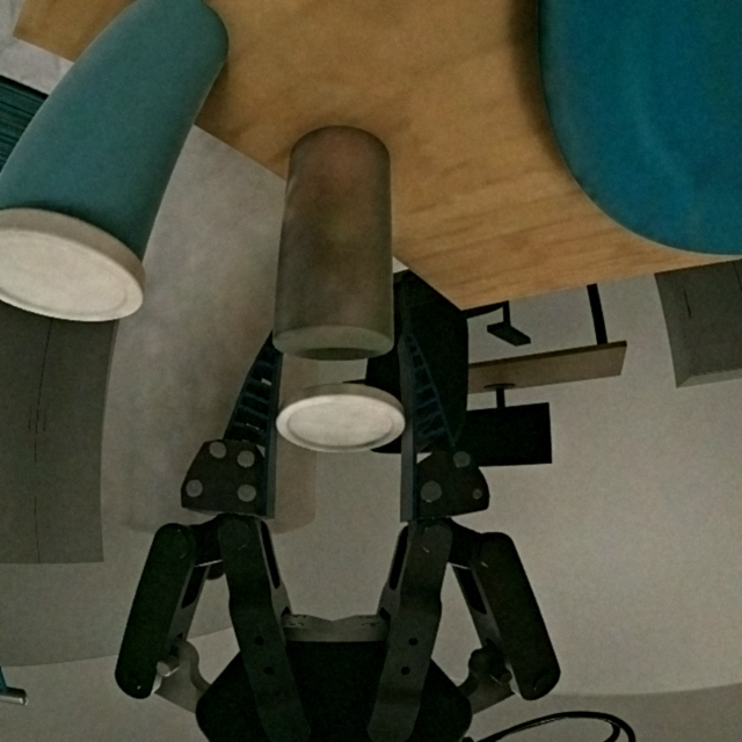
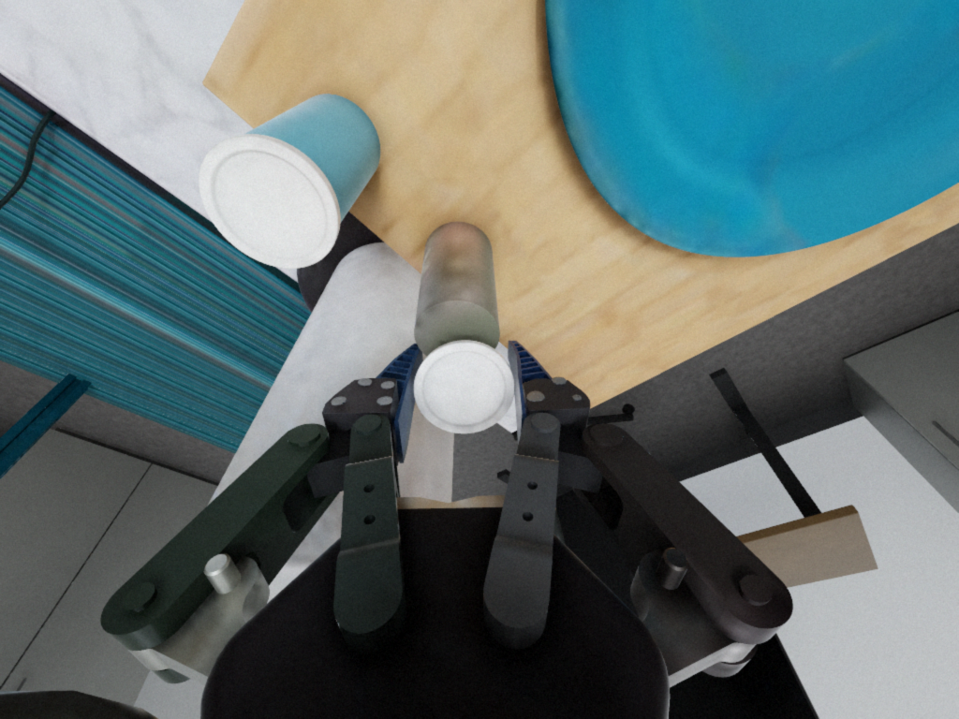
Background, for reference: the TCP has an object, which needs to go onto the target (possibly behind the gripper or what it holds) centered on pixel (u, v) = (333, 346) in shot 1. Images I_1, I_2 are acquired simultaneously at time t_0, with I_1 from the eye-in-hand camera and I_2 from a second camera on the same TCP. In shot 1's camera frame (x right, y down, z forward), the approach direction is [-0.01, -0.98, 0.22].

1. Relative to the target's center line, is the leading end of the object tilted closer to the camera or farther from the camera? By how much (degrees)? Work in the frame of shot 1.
22° farther

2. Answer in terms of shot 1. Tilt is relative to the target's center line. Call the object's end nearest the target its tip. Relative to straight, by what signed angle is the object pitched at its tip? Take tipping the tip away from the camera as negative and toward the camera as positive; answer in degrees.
-22°

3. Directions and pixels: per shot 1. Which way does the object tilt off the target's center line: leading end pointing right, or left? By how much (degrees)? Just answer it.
0°

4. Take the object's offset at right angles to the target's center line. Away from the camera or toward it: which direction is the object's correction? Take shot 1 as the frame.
Toward the camera.

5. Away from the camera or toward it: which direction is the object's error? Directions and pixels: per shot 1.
Away from the camera.
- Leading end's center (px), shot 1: [340, 415]
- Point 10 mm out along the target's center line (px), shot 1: [332, 377]
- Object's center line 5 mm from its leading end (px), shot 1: [340, 429]
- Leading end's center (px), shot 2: [464, 385]
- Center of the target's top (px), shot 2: [457, 336]
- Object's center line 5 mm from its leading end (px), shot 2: [464, 391]
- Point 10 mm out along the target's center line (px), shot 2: [457, 351]
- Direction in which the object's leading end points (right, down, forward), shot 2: [-0.02, -0.37, 0.93]
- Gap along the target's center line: 20.8 mm
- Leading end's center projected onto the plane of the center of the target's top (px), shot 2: [464, 353]
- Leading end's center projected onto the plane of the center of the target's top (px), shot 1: [341, 355]
